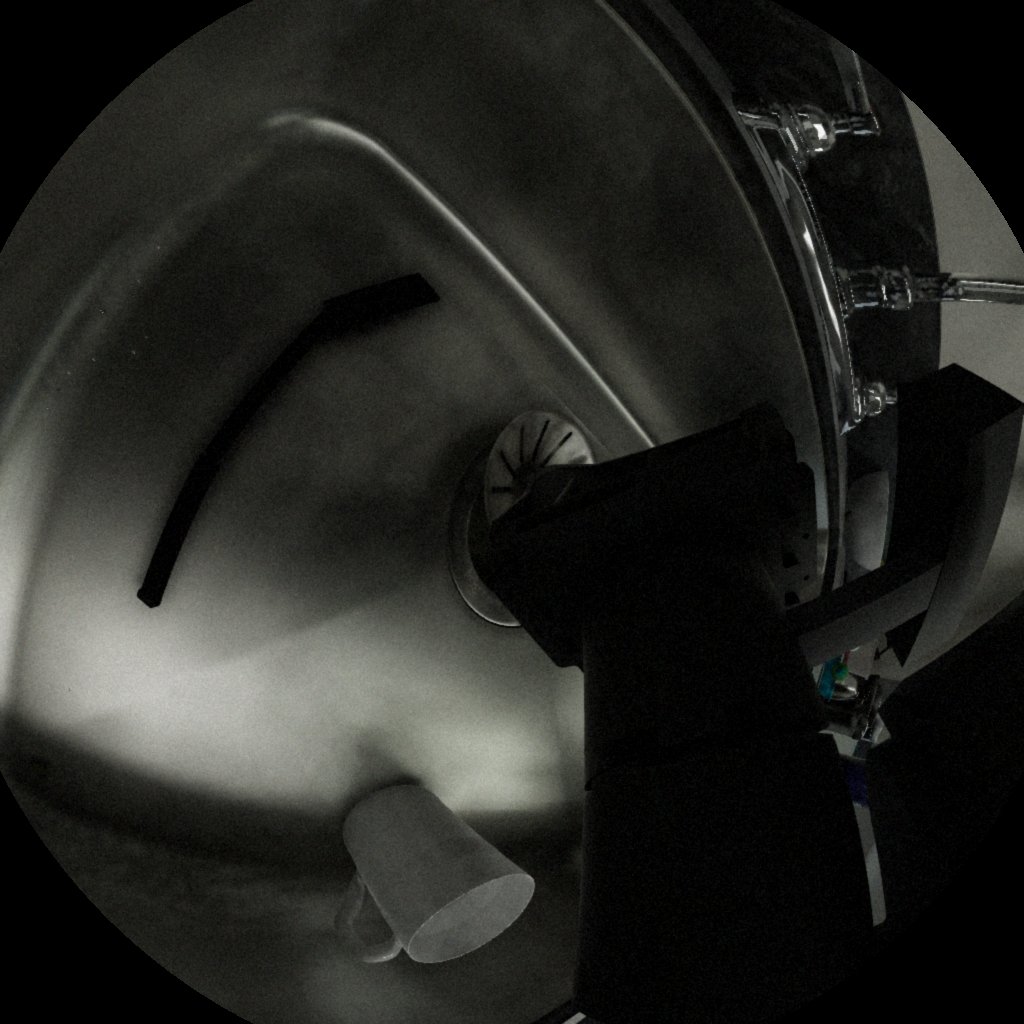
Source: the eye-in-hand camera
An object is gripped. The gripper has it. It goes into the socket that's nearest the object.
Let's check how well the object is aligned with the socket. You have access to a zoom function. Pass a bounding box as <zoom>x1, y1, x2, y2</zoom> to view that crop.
<zoom>220, 210, 730, 720</zoom>
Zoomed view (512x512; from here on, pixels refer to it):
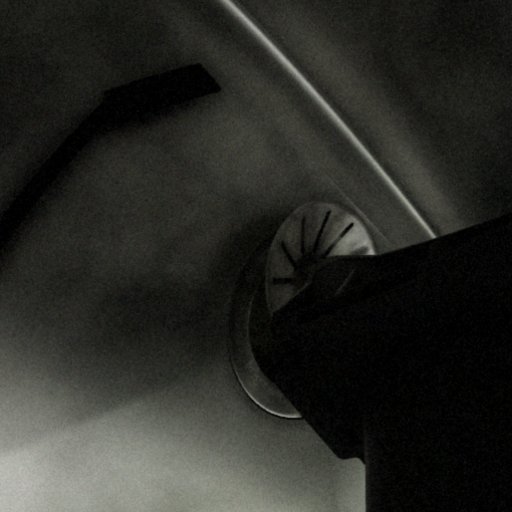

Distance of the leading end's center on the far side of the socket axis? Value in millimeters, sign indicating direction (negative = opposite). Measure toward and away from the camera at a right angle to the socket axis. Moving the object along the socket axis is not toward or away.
-15

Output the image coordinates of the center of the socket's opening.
[315, 323]

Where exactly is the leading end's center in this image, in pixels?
[311, 279]

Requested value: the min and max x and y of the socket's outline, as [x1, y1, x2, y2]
[224, 220, 378, 422]

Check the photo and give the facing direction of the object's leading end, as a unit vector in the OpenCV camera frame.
[-0.65, -0.08, 0.76]

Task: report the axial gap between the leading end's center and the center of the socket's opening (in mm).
9

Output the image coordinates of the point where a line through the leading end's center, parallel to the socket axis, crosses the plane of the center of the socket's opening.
[300, 278]
